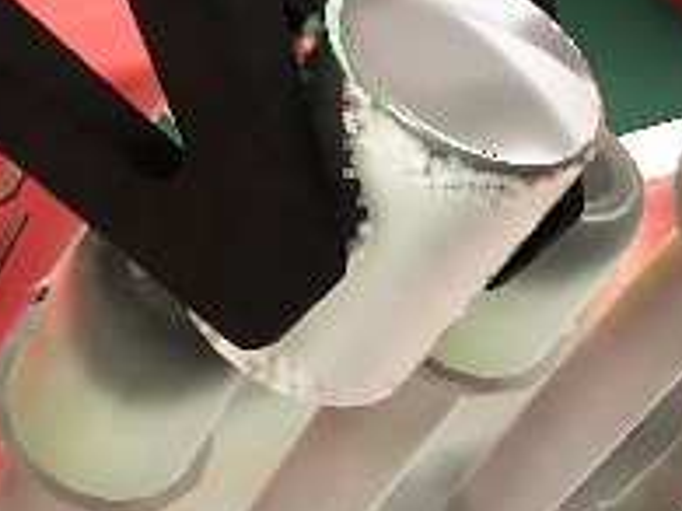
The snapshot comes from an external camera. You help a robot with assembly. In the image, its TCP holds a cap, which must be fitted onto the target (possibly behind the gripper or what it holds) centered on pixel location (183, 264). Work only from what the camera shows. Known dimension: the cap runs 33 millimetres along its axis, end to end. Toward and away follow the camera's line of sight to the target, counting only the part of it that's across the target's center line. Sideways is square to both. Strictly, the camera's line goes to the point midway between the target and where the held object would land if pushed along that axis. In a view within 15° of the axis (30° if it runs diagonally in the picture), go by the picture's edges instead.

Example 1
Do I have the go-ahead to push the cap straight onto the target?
No. Swing the cap's top 4° to the left and 5° toward the viewer, pivoting on its bottom. Move the cap 1.05 cm to the left. Then push it straight on.
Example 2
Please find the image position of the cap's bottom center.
[297, 292]
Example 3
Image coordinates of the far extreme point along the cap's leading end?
[337, 213]
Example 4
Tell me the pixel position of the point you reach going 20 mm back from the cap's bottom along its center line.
[400, 151]
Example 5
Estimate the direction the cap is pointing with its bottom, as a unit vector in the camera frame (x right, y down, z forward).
[-0.34, 0.64, 0.69]
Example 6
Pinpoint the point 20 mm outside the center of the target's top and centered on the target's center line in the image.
[255, 127]
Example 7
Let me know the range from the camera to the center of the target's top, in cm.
19.0 cm
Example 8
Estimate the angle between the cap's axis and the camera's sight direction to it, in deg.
48
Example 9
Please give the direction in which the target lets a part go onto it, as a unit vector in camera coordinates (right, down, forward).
[-0.24, 0.62, 0.74]
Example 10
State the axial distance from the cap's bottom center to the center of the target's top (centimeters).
0.40
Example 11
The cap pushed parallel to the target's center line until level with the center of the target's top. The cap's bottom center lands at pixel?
[282, 317]
